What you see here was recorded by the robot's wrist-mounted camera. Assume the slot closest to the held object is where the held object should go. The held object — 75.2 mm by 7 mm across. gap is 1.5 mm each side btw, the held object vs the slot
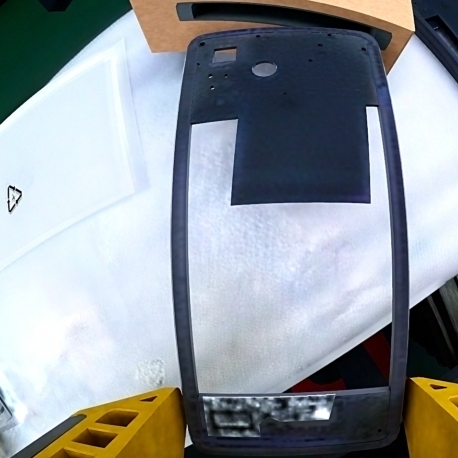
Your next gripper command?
Swing the held object's tail end 13° to the left, pivoting on its leading end. Turn it 4° clockwise, as seen from its tail end. Move the held object 2.7 mm to the left. Then slide it straight in.
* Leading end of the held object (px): (282, 30)
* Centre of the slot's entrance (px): (281, 16)
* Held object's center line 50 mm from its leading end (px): (286, 125)
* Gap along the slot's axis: 9.8 mm
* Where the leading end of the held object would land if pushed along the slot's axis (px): (287, 19)
